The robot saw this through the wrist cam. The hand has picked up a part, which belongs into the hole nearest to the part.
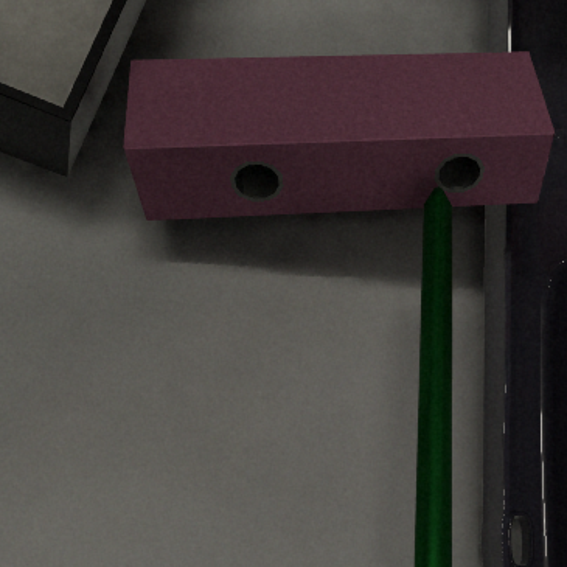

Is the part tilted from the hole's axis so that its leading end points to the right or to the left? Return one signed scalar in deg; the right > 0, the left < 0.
9
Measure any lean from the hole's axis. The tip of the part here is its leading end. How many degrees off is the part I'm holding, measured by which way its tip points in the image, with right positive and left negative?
9°
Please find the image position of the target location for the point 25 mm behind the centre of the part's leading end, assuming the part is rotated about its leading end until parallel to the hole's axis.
[449, 247]
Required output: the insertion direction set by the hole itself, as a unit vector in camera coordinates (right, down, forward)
[-0.13, -0.85, 0.50]
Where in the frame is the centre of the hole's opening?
[459, 173]
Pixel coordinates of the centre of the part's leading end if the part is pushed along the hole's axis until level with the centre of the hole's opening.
[435, 175]
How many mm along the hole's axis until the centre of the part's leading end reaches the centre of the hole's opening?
6.7 mm
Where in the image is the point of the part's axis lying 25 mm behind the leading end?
[437, 248]
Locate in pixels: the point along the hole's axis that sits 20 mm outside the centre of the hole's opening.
[469, 217]
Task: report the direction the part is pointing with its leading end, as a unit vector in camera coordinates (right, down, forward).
[0.02, -0.86, 0.50]
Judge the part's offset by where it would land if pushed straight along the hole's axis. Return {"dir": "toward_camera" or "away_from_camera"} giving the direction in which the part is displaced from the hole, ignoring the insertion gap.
{"dir": "toward_camera"}
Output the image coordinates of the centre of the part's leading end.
[438, 190]
